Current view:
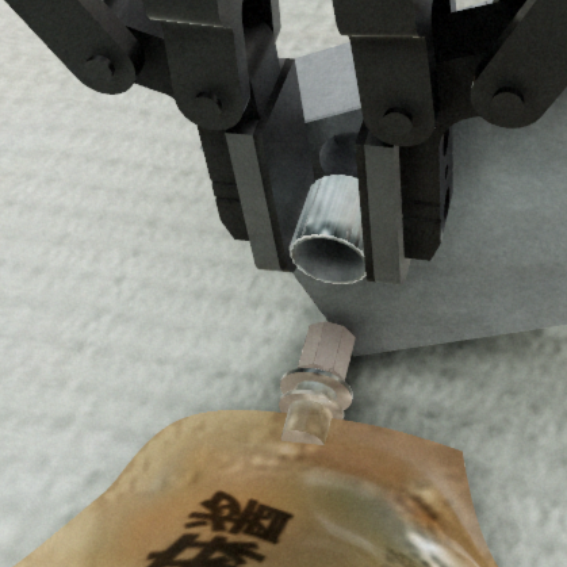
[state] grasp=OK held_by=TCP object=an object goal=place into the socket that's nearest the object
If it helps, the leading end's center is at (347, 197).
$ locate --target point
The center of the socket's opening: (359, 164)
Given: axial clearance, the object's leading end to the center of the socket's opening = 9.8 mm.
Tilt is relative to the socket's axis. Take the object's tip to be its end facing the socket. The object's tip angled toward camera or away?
toward
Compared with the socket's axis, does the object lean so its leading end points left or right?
left
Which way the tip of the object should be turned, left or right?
It should be turned to the right.
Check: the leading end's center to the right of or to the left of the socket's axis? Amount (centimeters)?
left, 0.01 cm
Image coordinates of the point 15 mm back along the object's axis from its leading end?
(330, 257)
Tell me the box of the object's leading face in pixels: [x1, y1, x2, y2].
[309, 171, 384, 221]
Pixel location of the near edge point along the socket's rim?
(369, 135)
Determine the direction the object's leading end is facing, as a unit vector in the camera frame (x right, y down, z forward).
[0.20, -0.75, 0.63]
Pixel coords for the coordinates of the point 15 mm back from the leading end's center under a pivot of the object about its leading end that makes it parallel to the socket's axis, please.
(327, 251)
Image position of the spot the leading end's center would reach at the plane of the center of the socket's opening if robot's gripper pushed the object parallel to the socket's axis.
(358, 164)
